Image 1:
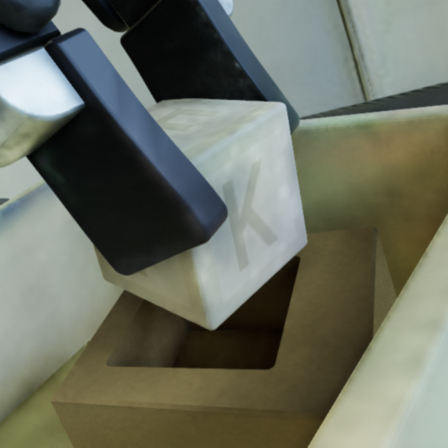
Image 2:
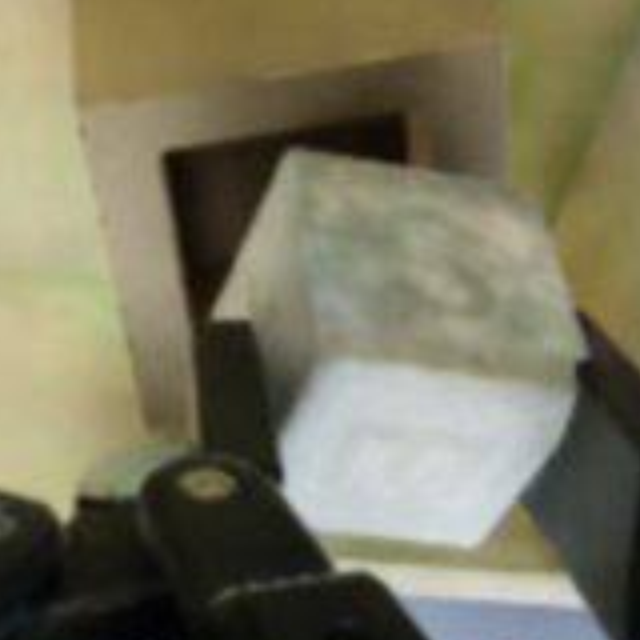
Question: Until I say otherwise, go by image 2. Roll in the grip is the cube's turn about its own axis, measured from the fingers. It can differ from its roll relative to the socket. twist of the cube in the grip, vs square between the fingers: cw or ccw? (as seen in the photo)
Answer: cw
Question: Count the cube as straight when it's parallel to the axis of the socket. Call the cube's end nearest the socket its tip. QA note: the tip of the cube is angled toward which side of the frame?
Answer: Right
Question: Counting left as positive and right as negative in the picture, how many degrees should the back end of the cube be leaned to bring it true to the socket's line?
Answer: -2.1°
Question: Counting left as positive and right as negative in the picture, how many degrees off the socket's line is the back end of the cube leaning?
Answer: 2.1°
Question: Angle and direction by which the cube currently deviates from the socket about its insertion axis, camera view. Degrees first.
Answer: 24.0° clockwise
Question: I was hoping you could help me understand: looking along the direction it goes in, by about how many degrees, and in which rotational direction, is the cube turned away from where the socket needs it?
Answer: 24.0° clockwise
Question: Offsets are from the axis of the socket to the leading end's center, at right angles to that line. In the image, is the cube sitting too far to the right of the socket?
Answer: Yes
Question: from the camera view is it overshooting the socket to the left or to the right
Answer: to the right
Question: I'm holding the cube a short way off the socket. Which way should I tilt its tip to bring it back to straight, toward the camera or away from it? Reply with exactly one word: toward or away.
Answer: away
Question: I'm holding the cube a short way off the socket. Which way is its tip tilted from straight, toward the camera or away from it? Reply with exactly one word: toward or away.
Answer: toward
